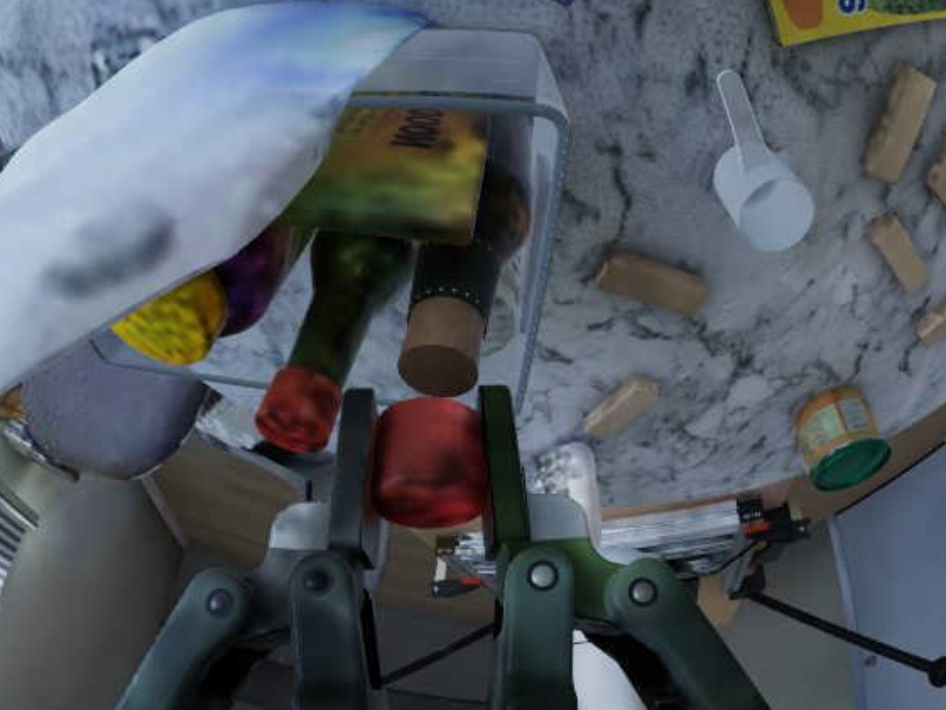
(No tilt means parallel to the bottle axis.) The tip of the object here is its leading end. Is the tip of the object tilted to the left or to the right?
The tip is tilted to the left.
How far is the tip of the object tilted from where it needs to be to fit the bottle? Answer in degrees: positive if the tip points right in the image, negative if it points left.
-9°
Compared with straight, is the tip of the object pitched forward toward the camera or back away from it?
The tip is pitched back away from the camera.
